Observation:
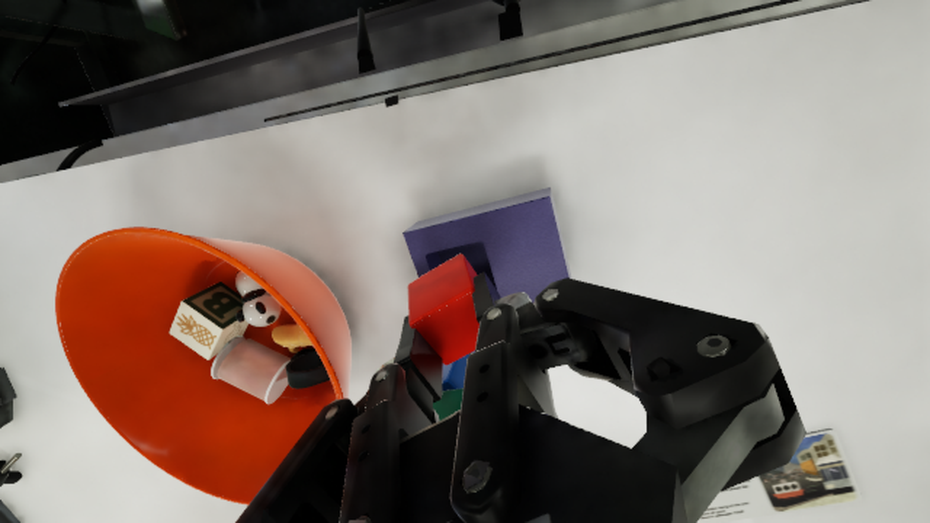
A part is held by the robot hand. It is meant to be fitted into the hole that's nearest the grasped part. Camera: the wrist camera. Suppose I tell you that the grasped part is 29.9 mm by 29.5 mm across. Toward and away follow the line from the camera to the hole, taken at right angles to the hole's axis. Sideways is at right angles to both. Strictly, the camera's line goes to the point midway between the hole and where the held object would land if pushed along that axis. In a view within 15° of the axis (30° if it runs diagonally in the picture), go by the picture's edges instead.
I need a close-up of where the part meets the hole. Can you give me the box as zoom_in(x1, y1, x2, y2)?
zoom_in(370, 200, 520, 350)
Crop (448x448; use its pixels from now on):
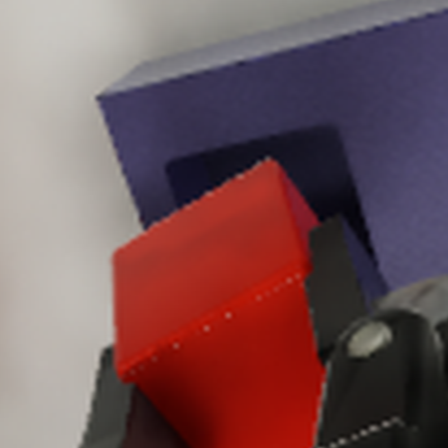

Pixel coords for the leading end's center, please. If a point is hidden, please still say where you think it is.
(238, 267)

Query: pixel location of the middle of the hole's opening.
(273, 225)

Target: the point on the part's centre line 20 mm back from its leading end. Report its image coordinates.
(253, 345)

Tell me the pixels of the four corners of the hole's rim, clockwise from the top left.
(161, 160), (336, 120), (386, 290), (216, 320)

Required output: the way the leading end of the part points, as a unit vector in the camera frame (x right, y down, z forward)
[-0.14, -0.49, 0.86]

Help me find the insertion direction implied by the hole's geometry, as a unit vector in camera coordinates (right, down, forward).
[0.22, -0.35, 0.91]

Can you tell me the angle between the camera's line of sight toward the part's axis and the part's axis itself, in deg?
34

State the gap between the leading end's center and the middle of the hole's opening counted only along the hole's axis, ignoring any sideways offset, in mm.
17

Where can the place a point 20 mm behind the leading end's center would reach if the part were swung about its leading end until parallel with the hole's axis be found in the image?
(202, 327)

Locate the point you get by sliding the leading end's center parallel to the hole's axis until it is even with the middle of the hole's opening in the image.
(263, 226)

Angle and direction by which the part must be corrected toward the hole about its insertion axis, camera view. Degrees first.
12° clockwise

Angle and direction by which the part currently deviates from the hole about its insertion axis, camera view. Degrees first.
12° counterclockwise

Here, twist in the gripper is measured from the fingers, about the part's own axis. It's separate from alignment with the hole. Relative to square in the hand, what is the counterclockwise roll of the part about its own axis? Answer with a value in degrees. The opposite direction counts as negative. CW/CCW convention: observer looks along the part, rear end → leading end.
1

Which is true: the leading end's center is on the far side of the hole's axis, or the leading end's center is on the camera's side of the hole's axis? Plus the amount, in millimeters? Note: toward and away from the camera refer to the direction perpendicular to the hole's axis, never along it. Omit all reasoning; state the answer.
1 mm to the far side

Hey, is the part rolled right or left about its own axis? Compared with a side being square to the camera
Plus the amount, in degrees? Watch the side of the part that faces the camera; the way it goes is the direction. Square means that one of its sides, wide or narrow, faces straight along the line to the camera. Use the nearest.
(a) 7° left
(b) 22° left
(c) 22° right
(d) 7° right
b

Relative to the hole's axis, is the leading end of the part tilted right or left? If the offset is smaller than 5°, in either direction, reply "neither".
left

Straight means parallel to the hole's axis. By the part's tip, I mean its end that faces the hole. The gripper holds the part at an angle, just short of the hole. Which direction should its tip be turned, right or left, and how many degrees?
Right, 22 degrees

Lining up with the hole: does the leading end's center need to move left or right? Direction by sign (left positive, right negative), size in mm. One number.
-1
